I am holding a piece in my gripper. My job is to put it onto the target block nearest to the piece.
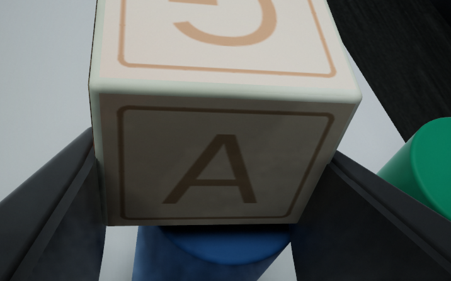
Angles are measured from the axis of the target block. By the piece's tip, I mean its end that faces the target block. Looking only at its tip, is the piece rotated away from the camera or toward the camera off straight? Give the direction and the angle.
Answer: Toward the camera, 7°

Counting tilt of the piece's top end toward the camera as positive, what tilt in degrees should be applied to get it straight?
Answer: 7°

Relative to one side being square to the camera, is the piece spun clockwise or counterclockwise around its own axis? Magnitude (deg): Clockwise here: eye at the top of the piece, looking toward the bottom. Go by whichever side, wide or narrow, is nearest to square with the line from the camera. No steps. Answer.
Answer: counterclockwise, 13 degrees

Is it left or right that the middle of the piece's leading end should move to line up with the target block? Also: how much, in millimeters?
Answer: right, 6.4 mm

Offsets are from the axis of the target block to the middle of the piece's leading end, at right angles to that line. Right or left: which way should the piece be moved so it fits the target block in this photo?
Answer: right

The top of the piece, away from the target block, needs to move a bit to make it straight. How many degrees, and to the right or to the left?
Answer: 3° to the right

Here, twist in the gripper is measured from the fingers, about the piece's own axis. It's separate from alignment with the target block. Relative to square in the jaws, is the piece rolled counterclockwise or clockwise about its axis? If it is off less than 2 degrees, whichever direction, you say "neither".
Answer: counterclockwise

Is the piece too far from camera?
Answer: Yes

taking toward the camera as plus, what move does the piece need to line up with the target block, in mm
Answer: +1.0 mm

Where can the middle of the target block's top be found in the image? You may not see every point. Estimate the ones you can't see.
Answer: (229, 181)

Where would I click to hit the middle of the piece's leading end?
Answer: (198, 153)

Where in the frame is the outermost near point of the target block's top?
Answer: (202, 259)

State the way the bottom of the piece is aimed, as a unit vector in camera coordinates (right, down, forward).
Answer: [-0.18, 0.64, 0.75]

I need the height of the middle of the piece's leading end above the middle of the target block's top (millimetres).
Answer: 3.6 mm

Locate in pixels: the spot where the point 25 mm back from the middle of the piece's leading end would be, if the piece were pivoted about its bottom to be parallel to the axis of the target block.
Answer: (228, 53)

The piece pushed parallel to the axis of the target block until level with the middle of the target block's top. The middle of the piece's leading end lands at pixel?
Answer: (195, 163)
